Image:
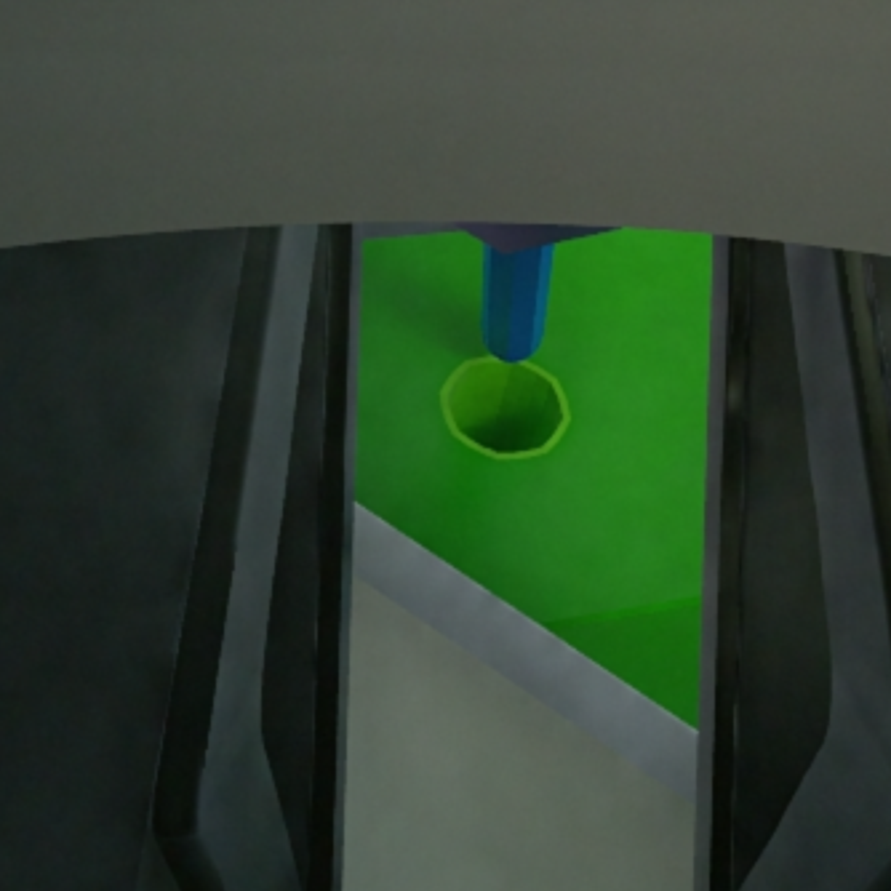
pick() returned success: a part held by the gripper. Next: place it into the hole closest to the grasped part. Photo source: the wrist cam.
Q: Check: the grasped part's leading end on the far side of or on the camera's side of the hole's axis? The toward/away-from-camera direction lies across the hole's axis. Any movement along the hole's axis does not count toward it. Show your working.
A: Lower end at (511, 341), hole at (505, 406)
Gap along the axis ≈ 4.0 mm
Pushed straight in, it lands at (503, 370)
Its miss has a component of 33.8 px away from the camera
Scale that way ≈ 9.16 px/mm
Offset = 33.8 / 9.16 = 3.7 mm
So: far side

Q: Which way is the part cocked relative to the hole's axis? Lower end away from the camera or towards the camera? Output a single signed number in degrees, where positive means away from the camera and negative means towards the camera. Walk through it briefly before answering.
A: If it were straight, the part would be seen about 40° from end-on
It's seen about 18° from end-on
Its back end leans 40 - 18 = 22° towards the camera, so its lower end points away from the camera
So: 22

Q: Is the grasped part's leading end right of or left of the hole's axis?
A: left
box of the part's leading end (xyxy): [484, 316, 538, 367]
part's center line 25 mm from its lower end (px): (519, 238)
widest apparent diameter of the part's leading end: 54 px
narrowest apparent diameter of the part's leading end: 51 px
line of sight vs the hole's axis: 38°
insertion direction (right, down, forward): [-0.26, 0.64, 0.73]
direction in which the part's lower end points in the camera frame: [-0.13, 0.33, 0.94]
